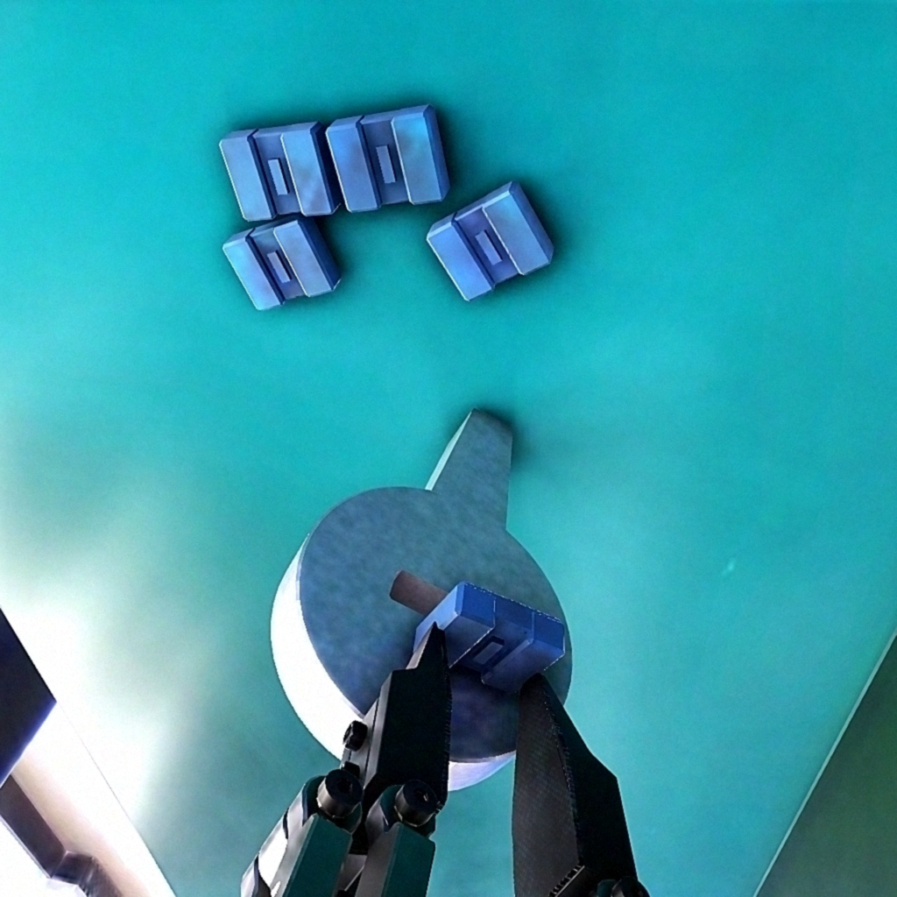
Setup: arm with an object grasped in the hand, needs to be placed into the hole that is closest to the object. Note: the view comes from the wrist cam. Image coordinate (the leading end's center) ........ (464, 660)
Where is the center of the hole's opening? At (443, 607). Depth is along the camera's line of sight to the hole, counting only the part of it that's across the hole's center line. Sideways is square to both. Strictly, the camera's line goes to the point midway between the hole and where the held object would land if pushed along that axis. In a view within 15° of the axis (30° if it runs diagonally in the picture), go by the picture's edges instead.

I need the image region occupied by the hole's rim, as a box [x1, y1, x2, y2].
[388, 567, 496, 648]
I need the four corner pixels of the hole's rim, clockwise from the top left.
(398, 567), (496, 616), (489, 648), (388, 597)
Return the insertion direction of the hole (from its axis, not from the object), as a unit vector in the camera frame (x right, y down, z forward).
[-0.45, 0.63, 0.63]
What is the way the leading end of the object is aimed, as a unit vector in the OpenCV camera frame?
[-0.47, 0.61, 0.64]
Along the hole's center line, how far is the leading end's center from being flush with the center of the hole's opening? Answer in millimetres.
1.0 mm
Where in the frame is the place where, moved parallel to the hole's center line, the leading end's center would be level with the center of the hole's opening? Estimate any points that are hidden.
(463, 662)
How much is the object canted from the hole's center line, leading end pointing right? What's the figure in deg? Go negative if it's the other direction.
-1
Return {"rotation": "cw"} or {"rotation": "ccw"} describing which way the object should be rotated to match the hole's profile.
{"rotation": "cw"}
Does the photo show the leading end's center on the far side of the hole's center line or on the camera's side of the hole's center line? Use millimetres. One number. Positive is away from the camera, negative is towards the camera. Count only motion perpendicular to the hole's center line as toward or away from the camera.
-8.4
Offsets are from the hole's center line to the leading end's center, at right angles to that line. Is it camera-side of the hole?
Yes.
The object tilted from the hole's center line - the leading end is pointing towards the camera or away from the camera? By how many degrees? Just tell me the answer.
0°
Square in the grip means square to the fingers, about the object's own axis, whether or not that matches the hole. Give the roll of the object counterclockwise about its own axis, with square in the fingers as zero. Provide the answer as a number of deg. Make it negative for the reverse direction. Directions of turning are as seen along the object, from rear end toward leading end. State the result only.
7
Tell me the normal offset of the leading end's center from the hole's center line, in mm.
15.7
